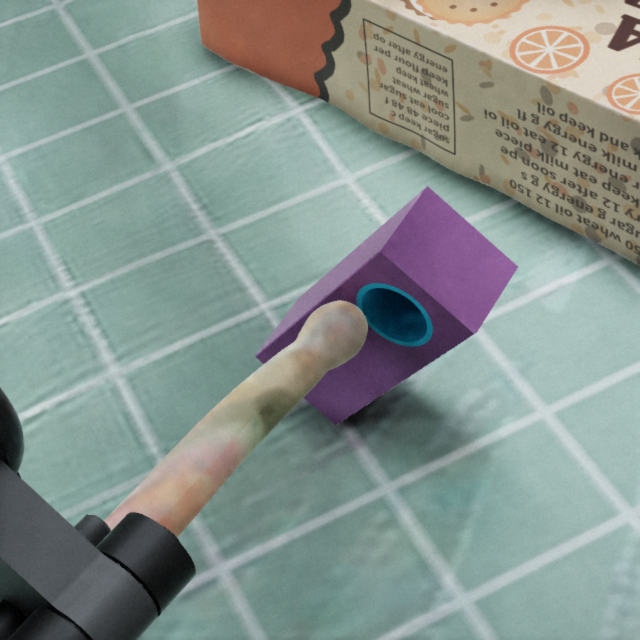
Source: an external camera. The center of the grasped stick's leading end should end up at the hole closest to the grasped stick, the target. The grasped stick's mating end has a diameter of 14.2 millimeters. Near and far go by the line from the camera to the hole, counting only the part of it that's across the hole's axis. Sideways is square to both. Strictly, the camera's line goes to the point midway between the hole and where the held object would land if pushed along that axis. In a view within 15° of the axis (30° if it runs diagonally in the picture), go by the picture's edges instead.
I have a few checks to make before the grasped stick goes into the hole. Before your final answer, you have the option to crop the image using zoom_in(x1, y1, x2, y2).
zoom_in(210, 250, 460, 500)
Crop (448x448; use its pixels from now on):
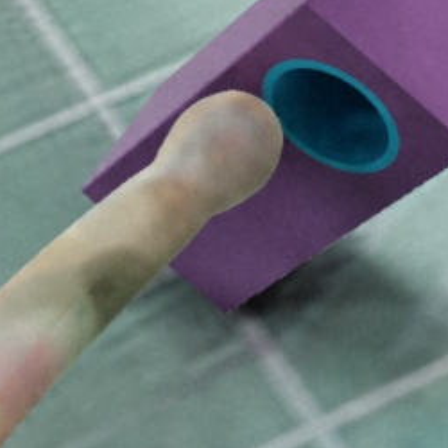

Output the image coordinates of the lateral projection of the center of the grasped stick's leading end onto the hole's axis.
[322, 127]

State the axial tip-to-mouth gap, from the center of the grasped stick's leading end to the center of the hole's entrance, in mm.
2.1 mm

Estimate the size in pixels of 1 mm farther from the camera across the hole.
4.4

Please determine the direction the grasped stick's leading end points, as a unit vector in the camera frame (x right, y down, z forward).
[0.59, -0.61, 0.52]

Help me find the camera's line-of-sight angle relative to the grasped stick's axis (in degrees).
57°

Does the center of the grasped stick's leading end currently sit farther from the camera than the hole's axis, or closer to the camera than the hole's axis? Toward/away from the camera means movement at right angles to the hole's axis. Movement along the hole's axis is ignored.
farther

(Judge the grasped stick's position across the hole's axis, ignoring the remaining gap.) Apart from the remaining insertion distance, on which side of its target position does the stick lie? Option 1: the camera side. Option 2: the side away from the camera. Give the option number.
2

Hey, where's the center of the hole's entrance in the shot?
[329, 117]

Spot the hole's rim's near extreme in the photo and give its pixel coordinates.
[353, 85]

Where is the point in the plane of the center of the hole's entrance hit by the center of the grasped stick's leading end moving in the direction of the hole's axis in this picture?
[269, 99]

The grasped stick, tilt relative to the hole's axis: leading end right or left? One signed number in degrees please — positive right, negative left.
+7

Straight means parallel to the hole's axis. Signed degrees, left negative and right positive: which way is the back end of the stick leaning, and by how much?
-7°
